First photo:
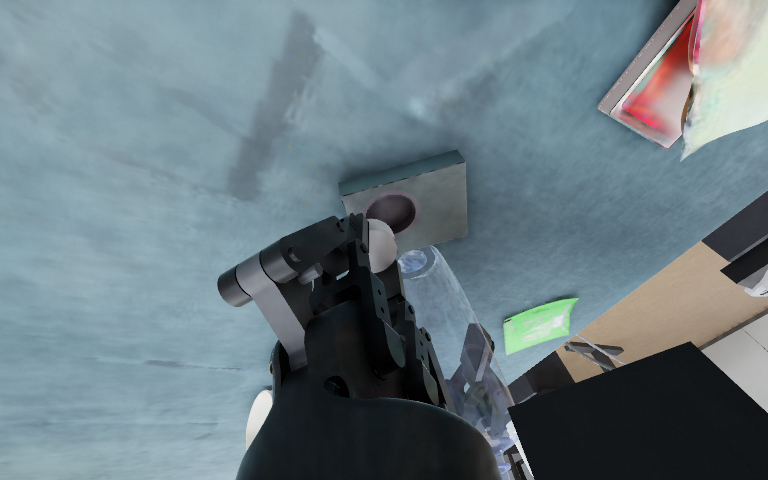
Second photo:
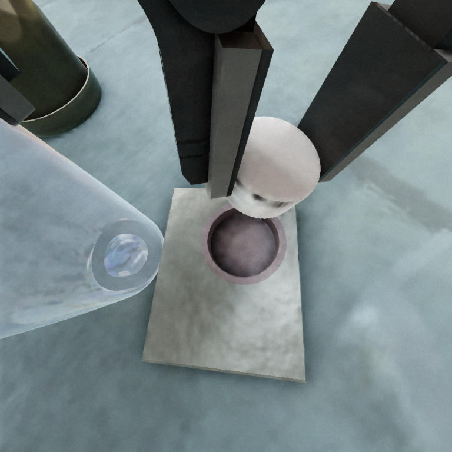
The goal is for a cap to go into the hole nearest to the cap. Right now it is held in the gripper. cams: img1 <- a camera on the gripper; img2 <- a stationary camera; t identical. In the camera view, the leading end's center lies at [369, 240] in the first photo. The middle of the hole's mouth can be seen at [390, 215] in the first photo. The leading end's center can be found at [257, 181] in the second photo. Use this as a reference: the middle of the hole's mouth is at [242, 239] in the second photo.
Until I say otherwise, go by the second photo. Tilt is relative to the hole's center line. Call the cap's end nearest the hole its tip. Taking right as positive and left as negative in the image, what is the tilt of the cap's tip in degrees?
-15°

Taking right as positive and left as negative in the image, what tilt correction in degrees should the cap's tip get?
15°

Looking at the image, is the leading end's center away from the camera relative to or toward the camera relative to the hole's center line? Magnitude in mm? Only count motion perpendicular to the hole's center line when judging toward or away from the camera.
Away, 19 mm

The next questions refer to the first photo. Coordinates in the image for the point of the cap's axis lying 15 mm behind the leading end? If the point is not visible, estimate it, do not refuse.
[372, 251]

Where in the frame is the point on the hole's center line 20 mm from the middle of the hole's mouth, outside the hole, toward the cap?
[396, 234]

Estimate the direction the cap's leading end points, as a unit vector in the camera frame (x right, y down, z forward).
[-0.14, -0.46, 0.87]

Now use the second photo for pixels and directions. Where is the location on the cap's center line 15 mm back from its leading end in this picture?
[274, 157]

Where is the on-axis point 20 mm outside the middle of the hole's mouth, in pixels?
[243, 228]

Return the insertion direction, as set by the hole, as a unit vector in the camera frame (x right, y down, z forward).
[0.08, 0.30, 0.95]

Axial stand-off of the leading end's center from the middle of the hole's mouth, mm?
24 mm

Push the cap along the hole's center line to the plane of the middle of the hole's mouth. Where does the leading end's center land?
[253, 206]

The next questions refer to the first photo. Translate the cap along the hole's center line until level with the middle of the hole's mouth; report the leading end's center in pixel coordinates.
[364, 217]
